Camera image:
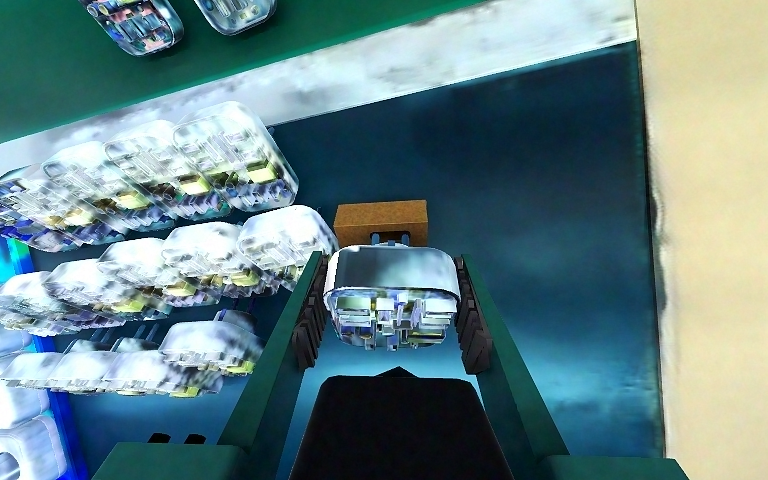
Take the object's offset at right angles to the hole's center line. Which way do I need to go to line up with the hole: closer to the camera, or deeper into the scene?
Deeper into the scene.
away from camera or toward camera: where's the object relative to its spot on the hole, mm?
toward camera, 2 mm
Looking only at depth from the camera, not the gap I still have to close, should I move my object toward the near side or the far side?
Toward the far side.
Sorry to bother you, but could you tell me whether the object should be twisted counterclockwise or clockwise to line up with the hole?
Counterclockwise
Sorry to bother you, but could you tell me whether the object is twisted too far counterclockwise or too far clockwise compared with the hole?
Clockwise
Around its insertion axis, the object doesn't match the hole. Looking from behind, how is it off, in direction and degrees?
Clockwise by 7°
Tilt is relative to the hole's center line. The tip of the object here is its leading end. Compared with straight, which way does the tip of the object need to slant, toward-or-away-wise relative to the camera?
Away from the camera
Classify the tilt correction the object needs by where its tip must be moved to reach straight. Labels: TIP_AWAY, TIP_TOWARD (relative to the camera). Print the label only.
TIP_AWAY
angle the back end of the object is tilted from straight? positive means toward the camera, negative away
-7°
